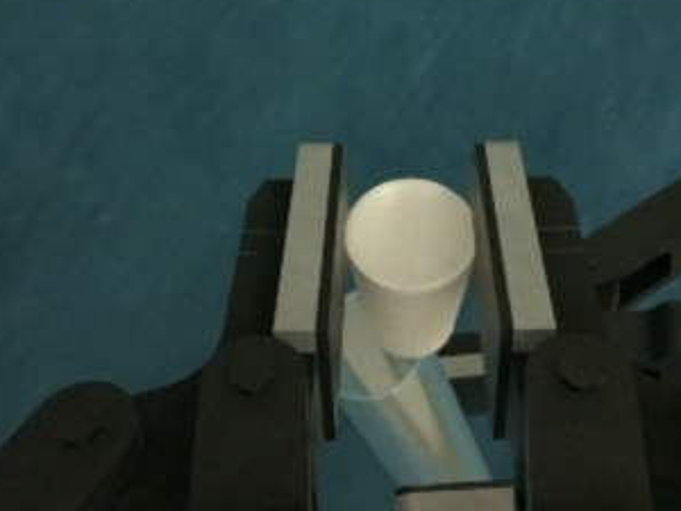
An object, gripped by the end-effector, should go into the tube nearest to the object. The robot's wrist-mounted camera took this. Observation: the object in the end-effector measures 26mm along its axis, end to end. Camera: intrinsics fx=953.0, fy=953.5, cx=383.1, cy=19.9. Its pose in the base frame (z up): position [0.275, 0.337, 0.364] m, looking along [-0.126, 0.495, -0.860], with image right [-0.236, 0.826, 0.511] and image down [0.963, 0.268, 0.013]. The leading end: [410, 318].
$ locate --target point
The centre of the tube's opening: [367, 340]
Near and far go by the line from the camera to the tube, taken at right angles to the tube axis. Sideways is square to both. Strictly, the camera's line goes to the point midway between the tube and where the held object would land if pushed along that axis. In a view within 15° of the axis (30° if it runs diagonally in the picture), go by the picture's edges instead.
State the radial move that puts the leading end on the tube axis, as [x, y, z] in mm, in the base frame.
[3.0, -6.5, -6.1]
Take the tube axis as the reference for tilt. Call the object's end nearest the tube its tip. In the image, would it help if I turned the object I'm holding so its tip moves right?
Yes
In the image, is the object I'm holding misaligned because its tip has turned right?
No
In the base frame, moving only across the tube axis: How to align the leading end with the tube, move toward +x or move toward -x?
+x
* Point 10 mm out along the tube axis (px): [355, 318]
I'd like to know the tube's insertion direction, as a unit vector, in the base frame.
[0.47, 0.71, -0.53]
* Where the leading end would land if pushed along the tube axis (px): [418, 337]
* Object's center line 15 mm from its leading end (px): [410, 270]
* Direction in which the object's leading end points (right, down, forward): [0.01, 0.73, 0.68]
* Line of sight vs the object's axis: 30 degrees
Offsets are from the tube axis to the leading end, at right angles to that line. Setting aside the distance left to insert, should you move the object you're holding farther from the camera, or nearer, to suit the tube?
Farther
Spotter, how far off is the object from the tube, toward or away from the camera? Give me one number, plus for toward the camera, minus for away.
+4.3 mm
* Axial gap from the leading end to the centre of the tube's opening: 8.5 mm
